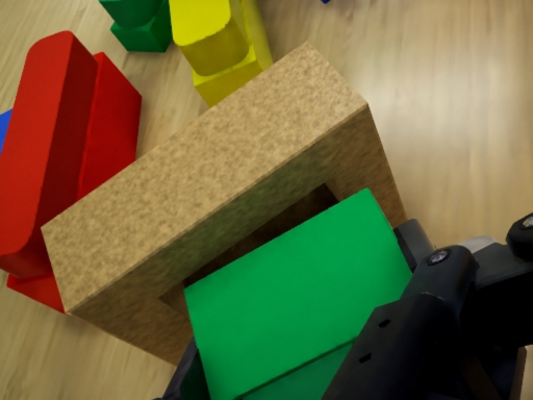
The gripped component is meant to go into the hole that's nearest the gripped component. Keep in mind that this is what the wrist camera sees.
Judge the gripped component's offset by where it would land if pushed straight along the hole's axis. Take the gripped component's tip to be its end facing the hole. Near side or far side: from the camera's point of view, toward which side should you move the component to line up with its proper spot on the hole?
Far side
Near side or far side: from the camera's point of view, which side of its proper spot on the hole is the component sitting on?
Near side
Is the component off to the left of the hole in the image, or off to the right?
It's off to the right.
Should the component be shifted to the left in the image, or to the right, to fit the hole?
It should be shifted to the left.
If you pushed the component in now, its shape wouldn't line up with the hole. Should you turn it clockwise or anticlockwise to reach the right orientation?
Turn it clockwise.
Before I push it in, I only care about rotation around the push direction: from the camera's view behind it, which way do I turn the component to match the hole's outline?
Clockwise
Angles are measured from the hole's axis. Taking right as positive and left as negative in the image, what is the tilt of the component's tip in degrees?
9.5°
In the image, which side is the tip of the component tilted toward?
Right
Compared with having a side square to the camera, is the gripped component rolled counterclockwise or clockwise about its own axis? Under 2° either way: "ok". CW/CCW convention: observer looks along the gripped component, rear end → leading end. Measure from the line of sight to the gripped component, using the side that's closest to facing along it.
Counterclockwise
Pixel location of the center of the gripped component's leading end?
(292, 260)
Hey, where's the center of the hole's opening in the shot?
(263, 259)
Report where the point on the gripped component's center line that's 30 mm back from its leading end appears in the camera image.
(326, 346)
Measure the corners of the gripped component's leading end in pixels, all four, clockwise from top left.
(181, 289), (367, 186), (396, 234), (231, 321)
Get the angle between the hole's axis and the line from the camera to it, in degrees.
58.3°
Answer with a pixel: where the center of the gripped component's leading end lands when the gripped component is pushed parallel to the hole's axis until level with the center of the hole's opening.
(280, 241)
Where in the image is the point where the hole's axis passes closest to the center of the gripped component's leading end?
(275, 279)
